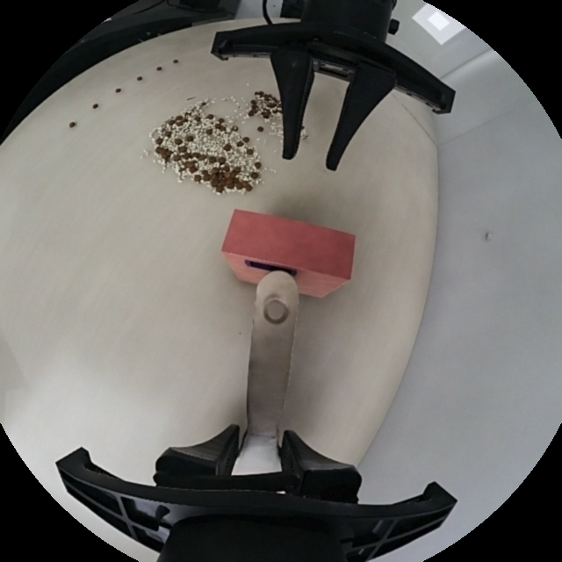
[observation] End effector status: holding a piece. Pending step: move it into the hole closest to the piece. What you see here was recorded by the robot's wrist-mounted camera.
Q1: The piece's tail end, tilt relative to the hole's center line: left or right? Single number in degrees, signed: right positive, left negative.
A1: 6
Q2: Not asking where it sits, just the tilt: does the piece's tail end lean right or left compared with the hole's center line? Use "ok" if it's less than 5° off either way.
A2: right
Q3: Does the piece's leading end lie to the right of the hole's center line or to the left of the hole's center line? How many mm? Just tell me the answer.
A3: 6.0 mm right
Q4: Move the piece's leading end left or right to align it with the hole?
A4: left
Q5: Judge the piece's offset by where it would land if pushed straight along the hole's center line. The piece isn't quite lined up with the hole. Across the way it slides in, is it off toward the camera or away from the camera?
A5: toward
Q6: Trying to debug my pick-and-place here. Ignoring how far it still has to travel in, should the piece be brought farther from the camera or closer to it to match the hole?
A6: Farther
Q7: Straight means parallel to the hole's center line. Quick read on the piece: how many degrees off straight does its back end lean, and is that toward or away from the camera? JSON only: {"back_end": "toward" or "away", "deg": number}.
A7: {"back_end": "away", "deg": 5}
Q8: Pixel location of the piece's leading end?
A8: [280, 270]
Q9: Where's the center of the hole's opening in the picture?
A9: [270, 268]
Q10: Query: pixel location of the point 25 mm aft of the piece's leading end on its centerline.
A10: [275, 314]
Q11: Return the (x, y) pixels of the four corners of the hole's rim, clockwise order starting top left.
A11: [249, 260], [292, 270], [290, 274], [250, 266]
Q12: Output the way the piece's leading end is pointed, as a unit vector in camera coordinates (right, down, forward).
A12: [0.11, -0.99, 0.12]
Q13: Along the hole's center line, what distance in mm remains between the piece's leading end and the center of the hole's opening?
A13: 2.6 mm
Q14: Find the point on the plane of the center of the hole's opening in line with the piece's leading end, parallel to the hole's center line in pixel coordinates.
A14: [281, 266]
